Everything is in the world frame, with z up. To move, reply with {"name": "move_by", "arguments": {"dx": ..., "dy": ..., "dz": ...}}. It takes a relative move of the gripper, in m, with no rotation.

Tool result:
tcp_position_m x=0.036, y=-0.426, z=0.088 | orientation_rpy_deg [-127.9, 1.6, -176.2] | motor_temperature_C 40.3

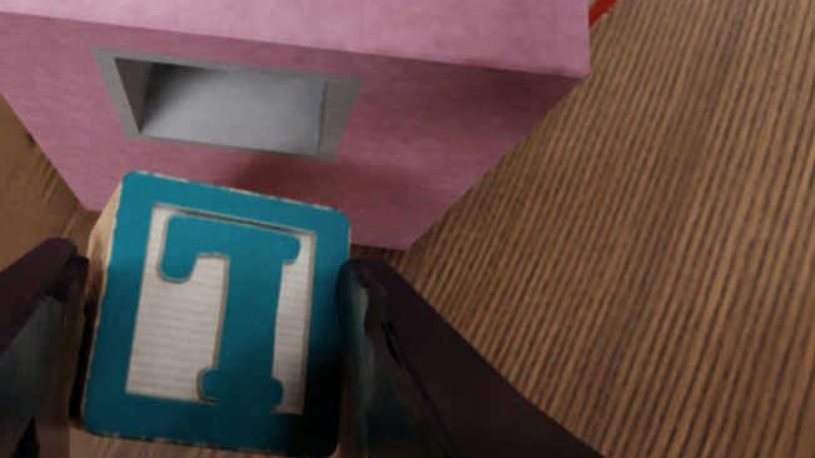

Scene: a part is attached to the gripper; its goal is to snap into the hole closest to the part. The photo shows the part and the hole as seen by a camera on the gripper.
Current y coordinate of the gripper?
-0.426 m
